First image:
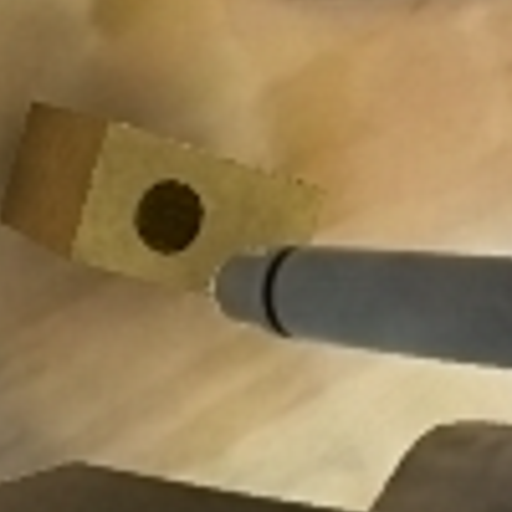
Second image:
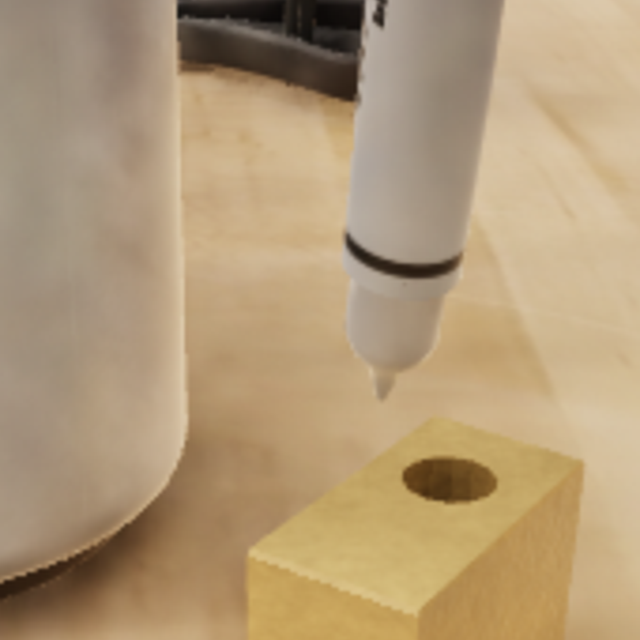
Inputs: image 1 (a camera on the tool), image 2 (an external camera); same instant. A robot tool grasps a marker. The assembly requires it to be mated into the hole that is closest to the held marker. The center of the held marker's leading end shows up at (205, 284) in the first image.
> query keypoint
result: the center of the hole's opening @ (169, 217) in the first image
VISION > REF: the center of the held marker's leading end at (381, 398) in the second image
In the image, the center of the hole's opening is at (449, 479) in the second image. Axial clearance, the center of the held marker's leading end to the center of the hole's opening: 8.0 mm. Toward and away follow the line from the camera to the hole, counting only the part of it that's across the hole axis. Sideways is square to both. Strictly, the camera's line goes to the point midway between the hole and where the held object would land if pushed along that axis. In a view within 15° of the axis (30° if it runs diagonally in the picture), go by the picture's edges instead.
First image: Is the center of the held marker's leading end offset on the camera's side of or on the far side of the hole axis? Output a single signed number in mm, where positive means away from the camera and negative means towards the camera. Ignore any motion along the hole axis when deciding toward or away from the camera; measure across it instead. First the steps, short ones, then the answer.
The first image: leading end at (205, 284), hole at (169, 217)
The second image: leading end at (381, 398), hole at (449, 479)
Let g be the gap along the axis, d the offset away from the first image's camera, and s the offset downward in the first image
s ≈ 5.9 mm
In the first image it looks 6.7 mm out along the axis: 0.45 g + 0.89 d - 0.04 s = 6.7
In the second image it looks 7.1 mm out along the axis: 0.88 g - 0.4 d + 0.26 s = 7.1
Solving: g = 8.0 mm, d = 3.7 mm
Final answer: 3.7
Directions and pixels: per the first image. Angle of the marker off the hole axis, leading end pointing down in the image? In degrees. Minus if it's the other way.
11
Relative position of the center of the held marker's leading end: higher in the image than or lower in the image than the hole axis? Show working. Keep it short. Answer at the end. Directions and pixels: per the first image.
Leading end at (205, 284), hole at (169, 217)
Gap along the axis ≈ 8.0 mm
Pushed straight in, it lands at (176, 271)
Its miss has a component of 47.4 px down in the image
Scale that way ≈ 8.0 px/mm
Offset = 47.4 / 8.0 = 5.9 mm
Final answer: Lower
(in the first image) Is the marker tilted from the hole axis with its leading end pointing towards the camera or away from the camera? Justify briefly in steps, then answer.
If it were straight, the marker would be seen about 30° from end-on
It's seen about 38° from end-on
Its back end leans 38 - 30 = 8° away from the camera, so its leading end points towards the camera
Final answer: Towards
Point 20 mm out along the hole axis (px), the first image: (246, 245)
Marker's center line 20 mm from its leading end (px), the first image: (319, 294)
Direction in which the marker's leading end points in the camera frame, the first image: [-0.80, 0.06, 0.60]
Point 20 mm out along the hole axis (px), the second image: (463, 284)
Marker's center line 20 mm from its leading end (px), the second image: (408, 214)
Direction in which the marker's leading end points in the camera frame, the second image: [-0.16, 0.70, 0.69]
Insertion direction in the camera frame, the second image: [-0.07, 0.85, 0.53]
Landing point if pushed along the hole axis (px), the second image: (378, 473)
